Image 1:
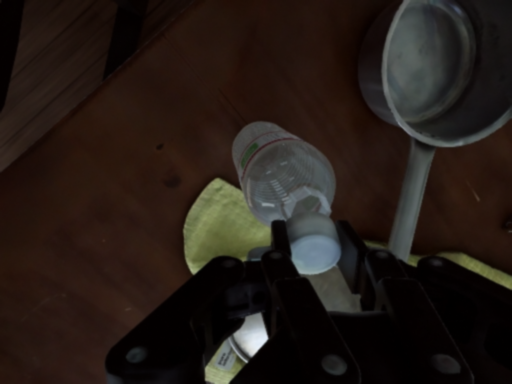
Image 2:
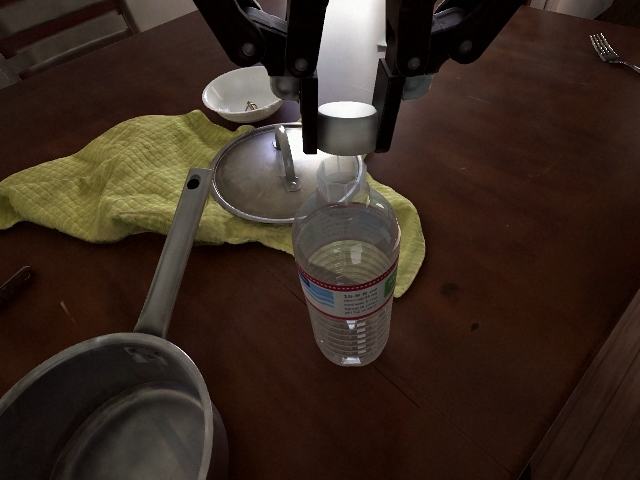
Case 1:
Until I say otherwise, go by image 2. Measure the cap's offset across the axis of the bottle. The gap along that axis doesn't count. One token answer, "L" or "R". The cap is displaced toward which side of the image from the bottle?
R

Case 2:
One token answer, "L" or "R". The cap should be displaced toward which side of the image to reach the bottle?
L

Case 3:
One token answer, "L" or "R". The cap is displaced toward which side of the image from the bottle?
R

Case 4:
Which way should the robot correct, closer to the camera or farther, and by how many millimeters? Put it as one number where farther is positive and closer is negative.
-8.2 mm

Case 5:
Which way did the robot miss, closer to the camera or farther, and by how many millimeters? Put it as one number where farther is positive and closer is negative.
+8.2 mm

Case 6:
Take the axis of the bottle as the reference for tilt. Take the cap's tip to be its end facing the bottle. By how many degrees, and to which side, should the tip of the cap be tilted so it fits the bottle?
5° to the right

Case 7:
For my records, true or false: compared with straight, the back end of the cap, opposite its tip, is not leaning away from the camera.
False

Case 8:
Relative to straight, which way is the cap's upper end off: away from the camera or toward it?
Its upper end is off away from the camera.

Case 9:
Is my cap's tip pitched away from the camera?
No.
